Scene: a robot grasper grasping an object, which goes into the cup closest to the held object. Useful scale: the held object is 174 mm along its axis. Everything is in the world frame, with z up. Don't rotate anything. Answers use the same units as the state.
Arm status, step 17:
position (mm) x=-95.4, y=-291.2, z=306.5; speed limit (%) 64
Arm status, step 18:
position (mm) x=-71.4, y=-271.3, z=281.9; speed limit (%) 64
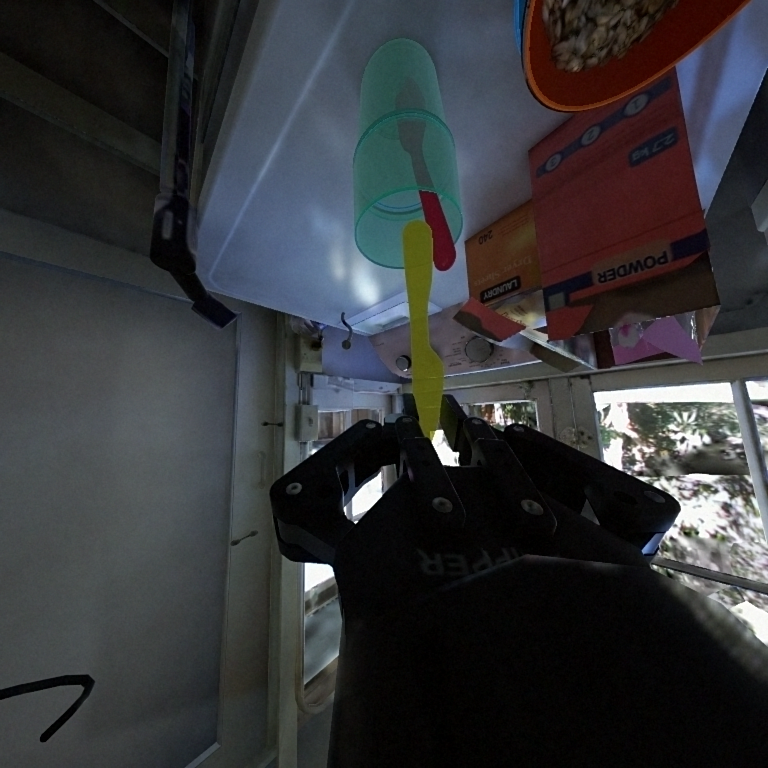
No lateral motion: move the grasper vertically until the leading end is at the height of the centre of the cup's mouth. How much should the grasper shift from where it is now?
x=0.0, y=0.0, z=-0.3
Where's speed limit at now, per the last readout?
64%
